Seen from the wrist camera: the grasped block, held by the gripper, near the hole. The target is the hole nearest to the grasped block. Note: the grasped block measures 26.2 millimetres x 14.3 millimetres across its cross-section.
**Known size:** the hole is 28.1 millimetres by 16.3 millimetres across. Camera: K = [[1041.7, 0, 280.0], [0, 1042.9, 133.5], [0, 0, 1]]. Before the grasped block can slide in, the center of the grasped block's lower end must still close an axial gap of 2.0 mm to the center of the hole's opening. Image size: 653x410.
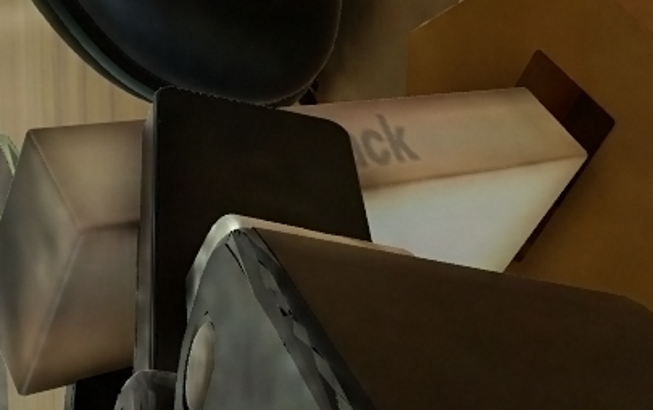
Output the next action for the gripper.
Move the grasped block 3.3 mm up in the image and 2.3 mm toward the camera. Then slide it straight in.
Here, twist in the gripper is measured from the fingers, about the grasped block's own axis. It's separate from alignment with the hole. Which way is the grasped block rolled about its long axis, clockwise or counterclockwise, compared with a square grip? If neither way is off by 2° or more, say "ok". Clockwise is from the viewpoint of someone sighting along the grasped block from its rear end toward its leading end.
ok
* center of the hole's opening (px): (528, 158)
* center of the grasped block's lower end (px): (511, 185)
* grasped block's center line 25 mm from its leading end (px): (385, 206)
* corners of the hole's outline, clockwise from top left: (537, 47), (616, 121), (518, 265), (453, 189)
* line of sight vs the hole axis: 41°
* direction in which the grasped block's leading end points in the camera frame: [0.80, -0.08, 0.60]
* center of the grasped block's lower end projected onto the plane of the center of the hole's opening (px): (520, 183)
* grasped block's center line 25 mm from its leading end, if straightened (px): (384, 211)
